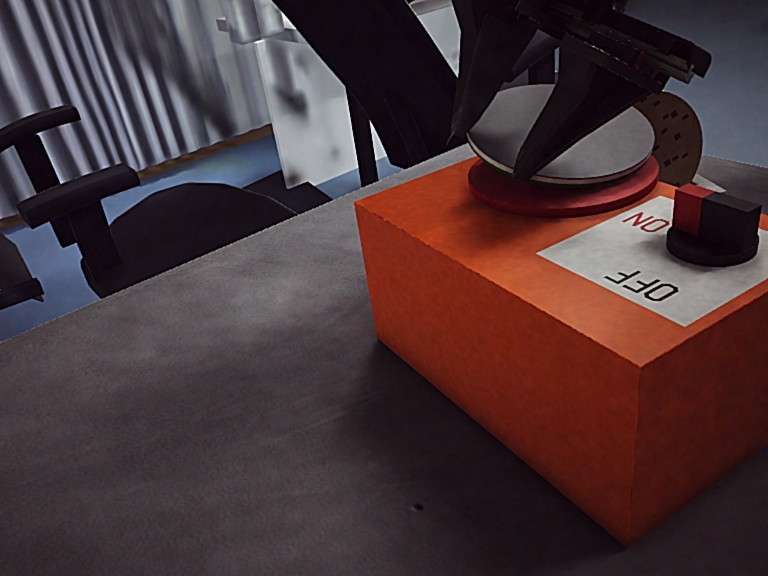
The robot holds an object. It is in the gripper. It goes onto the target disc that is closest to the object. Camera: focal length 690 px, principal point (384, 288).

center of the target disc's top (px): (560, 168)
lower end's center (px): (557, 135)
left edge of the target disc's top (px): (467, 172)
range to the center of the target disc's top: 44.0 cm
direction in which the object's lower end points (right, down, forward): [0.02, 0.73, 0.68]
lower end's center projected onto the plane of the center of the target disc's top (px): (557, 158)
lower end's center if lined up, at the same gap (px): (560, 144)

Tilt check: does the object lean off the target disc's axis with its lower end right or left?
left

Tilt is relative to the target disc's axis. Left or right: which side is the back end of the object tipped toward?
Right

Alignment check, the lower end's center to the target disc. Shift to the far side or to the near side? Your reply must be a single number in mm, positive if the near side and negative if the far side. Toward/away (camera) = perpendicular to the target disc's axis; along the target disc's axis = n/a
15.7

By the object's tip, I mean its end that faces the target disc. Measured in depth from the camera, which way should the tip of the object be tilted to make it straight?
Toward the camera

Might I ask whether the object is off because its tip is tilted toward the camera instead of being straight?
No
